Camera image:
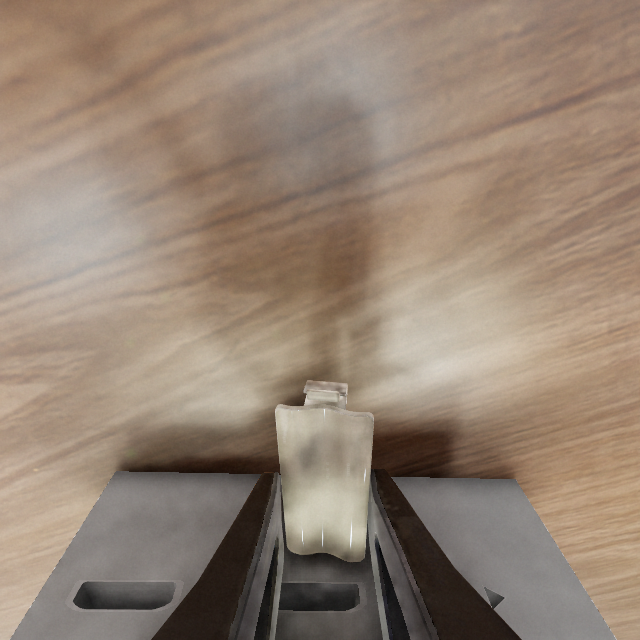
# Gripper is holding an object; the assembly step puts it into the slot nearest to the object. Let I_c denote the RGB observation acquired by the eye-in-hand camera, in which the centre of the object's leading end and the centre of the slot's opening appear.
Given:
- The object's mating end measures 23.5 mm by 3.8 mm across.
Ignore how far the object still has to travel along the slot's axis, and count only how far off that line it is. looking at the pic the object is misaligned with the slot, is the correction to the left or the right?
to the left

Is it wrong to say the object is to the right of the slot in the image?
No

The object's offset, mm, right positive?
2.7 mm

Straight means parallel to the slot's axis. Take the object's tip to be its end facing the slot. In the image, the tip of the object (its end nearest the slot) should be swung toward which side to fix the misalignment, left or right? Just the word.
left

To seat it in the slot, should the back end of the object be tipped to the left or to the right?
right

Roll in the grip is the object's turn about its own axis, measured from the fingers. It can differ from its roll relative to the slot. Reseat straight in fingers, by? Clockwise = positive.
-10°

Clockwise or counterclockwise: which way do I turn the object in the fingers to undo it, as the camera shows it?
counterclockwise

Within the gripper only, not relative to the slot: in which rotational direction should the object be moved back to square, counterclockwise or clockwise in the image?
Counterclockwise

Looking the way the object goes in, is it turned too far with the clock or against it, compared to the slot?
With it

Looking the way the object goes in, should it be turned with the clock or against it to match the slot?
Against it

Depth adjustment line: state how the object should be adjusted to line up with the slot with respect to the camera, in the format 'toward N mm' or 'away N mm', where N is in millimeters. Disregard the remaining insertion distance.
toward 9.9 mm

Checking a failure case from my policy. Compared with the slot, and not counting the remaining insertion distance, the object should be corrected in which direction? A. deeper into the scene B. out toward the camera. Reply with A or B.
B

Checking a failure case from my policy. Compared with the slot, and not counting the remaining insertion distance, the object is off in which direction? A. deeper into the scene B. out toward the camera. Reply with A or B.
A
